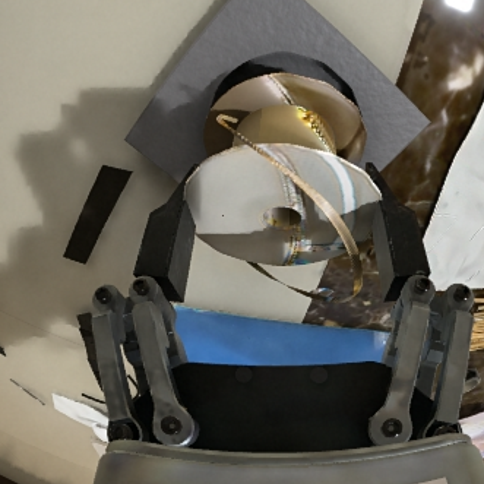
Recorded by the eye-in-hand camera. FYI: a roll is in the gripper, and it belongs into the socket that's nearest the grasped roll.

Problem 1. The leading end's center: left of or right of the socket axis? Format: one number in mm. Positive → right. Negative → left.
0.8

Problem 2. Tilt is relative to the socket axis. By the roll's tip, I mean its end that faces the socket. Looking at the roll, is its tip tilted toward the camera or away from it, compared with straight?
toward

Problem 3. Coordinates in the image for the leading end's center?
x=285, y=143

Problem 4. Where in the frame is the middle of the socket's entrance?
x=284, y=131

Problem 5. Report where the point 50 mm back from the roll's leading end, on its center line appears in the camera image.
x=283, y=233

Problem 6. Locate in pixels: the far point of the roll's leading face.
x=282, y=195

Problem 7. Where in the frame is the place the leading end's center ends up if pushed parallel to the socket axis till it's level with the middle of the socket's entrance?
x=285, y=132

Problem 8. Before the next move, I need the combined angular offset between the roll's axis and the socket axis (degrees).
20°
